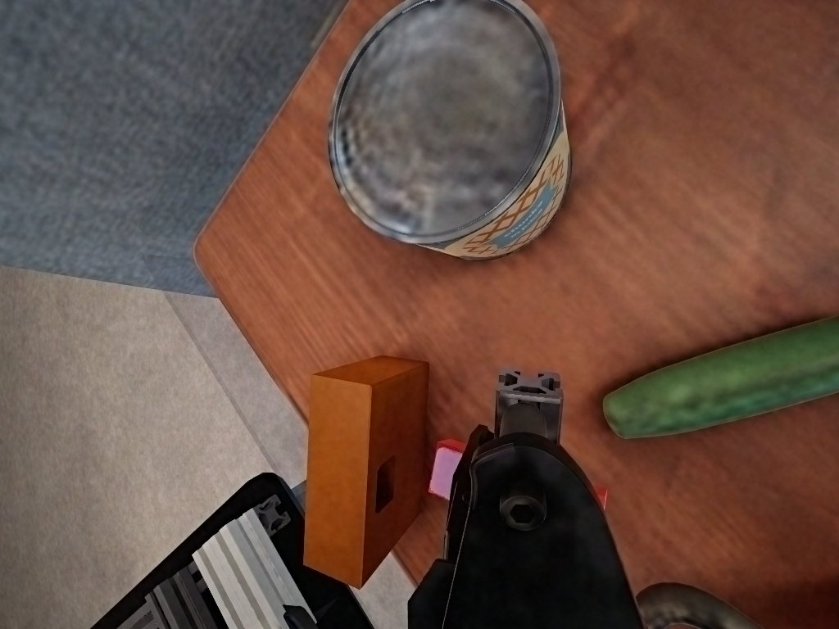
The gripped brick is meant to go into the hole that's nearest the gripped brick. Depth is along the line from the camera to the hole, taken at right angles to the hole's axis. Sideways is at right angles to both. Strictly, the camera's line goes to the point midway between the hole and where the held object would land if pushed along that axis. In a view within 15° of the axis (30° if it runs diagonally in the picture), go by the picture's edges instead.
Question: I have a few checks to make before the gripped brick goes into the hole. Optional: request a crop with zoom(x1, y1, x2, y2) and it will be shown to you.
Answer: zoom(300, 330, 520, 550)
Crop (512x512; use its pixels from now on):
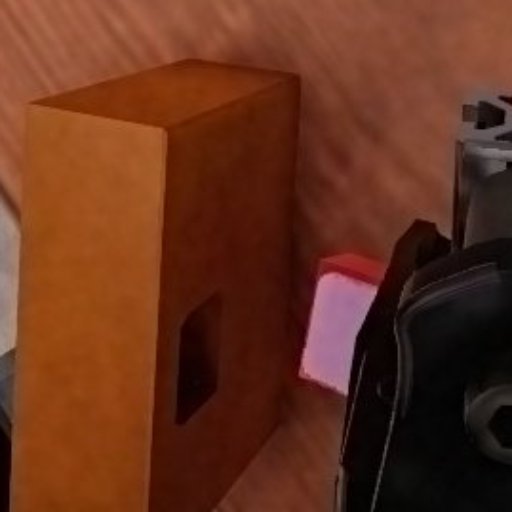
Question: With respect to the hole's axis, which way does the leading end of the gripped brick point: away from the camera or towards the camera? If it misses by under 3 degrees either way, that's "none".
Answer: Away
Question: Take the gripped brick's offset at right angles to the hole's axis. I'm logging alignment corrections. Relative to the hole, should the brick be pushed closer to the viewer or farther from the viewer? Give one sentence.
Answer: It should be pushed farther from the viewer.
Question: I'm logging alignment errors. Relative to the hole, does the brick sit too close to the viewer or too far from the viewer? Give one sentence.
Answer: It sits too close to the viewer.
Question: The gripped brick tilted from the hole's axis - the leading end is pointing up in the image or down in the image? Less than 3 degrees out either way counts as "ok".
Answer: Up
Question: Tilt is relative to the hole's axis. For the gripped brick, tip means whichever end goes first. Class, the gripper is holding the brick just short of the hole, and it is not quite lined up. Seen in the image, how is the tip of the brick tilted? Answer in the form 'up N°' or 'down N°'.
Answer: up 5°
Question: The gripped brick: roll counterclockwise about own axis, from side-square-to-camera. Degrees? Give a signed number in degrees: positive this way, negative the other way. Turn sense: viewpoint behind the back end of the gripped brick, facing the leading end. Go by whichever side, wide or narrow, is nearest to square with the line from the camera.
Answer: +16
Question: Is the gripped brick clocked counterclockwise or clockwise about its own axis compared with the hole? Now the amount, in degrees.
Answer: Clockwise, 13 degrees
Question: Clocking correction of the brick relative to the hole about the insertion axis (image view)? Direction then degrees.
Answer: CCW 13 deg
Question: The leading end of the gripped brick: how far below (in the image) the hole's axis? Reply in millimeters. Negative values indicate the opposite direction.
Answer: -10.0
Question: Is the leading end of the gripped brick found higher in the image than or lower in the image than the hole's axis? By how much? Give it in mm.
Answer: Higher, 10.0 mm
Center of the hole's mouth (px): [200, 356]
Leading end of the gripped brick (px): [321, 312]
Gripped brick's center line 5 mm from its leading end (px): [354, 324]
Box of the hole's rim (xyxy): [175, 286, 223, 433]
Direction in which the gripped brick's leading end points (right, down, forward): [-0.85, -0.12, 0.51]
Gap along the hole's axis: 19.6 mm
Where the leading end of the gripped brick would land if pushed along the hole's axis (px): [197, 280]
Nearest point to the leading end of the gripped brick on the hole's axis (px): [321, 393]
